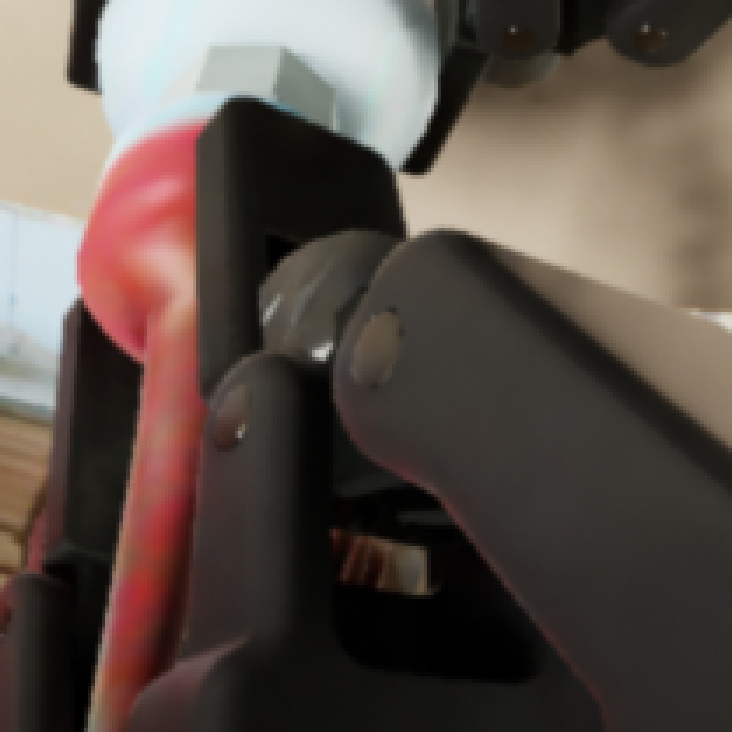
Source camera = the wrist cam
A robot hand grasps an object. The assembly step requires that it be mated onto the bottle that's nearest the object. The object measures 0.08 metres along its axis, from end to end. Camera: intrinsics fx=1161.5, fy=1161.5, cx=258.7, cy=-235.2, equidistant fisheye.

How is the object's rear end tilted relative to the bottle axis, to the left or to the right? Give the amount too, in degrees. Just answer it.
Right, 2°
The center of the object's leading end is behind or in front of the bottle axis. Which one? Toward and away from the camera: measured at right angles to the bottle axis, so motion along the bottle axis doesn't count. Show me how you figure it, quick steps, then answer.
Leading end at (227, 195), bottle at (239, 175)
Gap along the axis ≈ 8.8 mm
Pushed straight on, it lands at (236, 161)
Its miss has a component of 13.5 px toward the viewer
Scale that way ≈ 6.68 px/mm
Offset = 13.5 / 6.68 = 2.0 mm
=> In front
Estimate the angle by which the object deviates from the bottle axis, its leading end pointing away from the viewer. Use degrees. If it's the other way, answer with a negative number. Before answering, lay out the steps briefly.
If it were straight, the object would be seen about 31° from end-on
It's seen about 39° from end-on
Its rear end leans 39 - 31 = 8° away from the viewer, so its leading end points toward the viewer
=> -8
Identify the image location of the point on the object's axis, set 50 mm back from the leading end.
(165, 533)
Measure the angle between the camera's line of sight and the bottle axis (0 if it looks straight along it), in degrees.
30°
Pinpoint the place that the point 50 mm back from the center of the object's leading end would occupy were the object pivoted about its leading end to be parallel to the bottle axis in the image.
(157, 482)
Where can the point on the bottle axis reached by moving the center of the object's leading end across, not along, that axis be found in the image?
(231, 210)
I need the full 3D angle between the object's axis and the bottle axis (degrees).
8°
